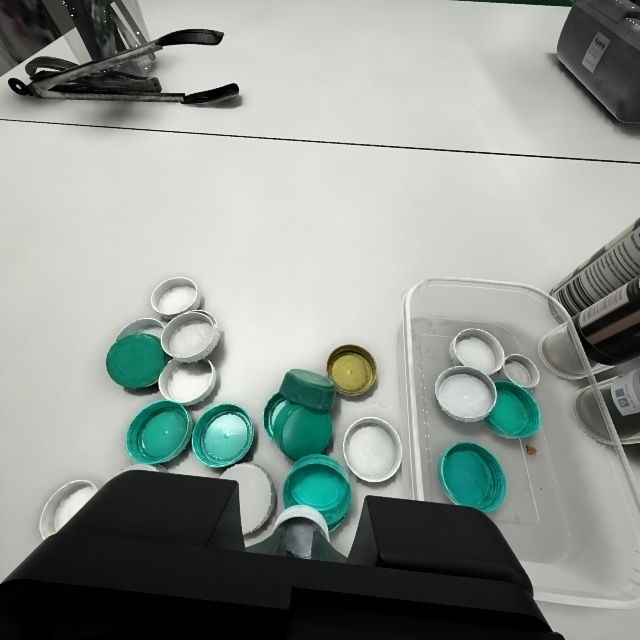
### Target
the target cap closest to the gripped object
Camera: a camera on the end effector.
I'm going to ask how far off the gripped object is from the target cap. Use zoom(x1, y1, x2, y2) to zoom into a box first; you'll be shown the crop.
zoom(210, 420, 370, 580)
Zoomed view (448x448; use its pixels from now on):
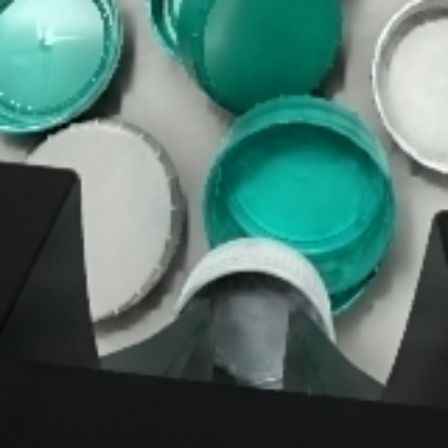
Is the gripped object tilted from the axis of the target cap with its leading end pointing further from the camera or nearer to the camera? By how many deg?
7.5 degrees further
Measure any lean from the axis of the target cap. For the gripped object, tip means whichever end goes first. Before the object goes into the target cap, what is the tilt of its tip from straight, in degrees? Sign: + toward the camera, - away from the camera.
-7.5°
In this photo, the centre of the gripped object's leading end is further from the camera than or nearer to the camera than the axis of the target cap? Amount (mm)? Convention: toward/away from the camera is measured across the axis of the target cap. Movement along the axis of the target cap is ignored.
3 mm nearer
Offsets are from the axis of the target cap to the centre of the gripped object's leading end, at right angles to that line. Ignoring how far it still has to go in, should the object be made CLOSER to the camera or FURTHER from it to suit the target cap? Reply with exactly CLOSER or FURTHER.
FURTHER
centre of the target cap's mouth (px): (298, 211)
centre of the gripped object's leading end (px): (256, 307)
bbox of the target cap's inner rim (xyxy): [207, 124, 390, 297]
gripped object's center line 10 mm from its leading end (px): (249, 352)
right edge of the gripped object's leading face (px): (330, 318)
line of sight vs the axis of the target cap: 38.9 degrees
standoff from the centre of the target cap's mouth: 27 mm
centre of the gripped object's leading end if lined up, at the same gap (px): (287, 326)
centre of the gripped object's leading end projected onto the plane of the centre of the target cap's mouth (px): (272, 196)
